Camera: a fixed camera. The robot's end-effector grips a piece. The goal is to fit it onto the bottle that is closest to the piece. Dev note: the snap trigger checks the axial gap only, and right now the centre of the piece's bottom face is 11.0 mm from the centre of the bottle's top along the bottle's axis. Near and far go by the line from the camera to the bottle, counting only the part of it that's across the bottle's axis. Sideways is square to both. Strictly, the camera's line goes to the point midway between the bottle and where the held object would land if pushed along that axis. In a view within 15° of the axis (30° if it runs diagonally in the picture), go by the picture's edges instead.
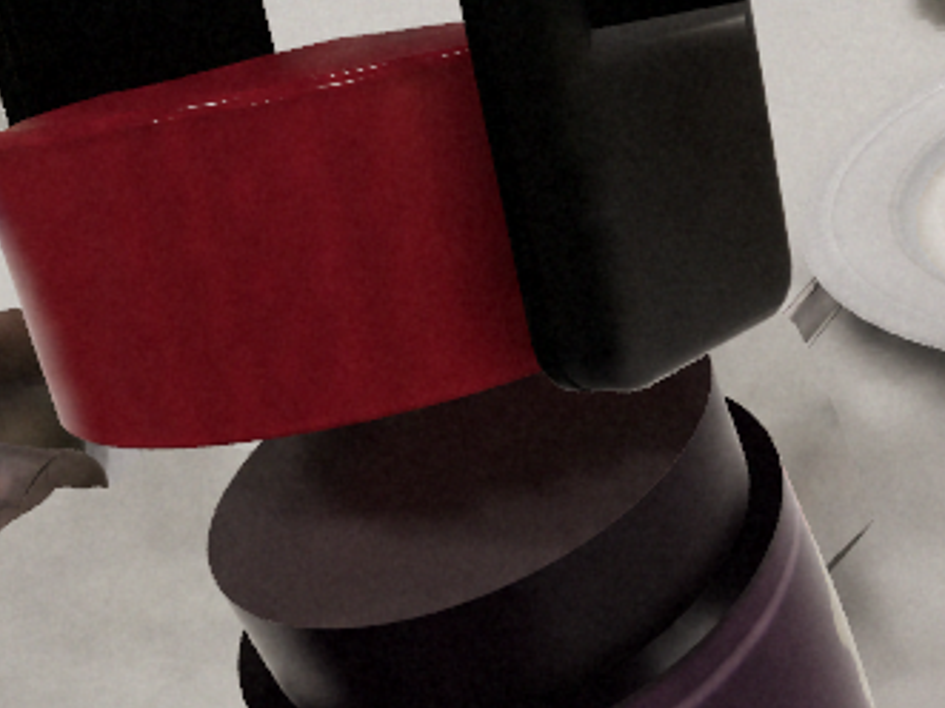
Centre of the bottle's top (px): (462, 436)
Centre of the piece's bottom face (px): (411, 322)
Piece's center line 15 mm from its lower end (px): (360, 130)
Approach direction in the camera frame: [0.26, 0.84, 0.48]
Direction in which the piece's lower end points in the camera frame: [0.18, 0.95, 0.25]
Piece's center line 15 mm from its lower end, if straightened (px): (329, 148)

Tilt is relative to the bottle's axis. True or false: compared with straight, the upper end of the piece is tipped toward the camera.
False

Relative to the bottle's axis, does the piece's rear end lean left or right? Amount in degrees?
10° right

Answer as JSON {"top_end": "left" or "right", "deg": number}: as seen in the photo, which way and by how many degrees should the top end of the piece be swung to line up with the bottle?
{"top_end": "left", "deg": 10}
